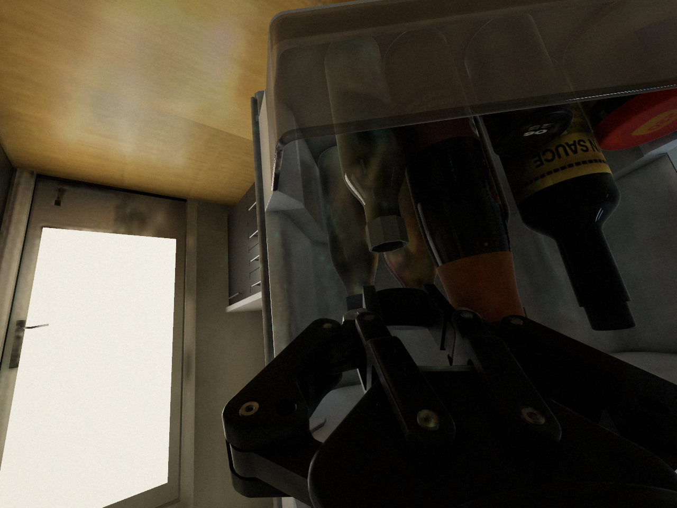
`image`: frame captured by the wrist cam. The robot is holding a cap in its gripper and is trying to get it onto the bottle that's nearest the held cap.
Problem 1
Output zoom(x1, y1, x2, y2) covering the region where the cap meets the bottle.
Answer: zoom(320, 220, 460, 360)
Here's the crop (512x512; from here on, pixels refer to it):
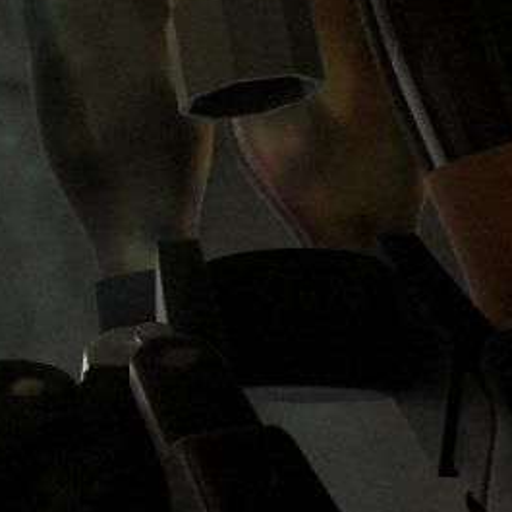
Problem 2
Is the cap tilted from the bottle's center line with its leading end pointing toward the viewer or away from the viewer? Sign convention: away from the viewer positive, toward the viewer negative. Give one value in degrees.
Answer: 7
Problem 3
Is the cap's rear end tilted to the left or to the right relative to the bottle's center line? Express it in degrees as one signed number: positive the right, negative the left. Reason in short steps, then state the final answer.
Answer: Leading end at x=294, y=268
20 mm back along its center line: x=300, y=396
If it were straight, that would be at x=319, y=395
The difference has a component of 19.3 px to the left
At about 6.52 px/mm, that's 19.3 / 6.52 = 3.0 mm
Its rear end leans asin(3.0 / 20) = 9° that way, so its leading end points to the right
Final answer: -9
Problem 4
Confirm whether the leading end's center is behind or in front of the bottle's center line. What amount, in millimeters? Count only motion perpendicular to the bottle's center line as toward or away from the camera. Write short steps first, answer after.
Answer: Leading end at x=294, y=268, bottle at x=250, y=99
Gap along the axis ≈ 30.0 mm
Pushed straight on, it lands at x=258, y=92
Its miss has a component of 5.5 px toward the viewer
Scale that way ≈ 1.5 px/mm
Offset = 5.5 / 1.5 = 3.7 mm
Final answer: 3.7 mm in front
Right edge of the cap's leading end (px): x=394, y=266
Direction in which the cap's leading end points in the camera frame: [0.03, -0.94, 0.34]
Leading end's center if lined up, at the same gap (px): x=284, y=271
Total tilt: 11°
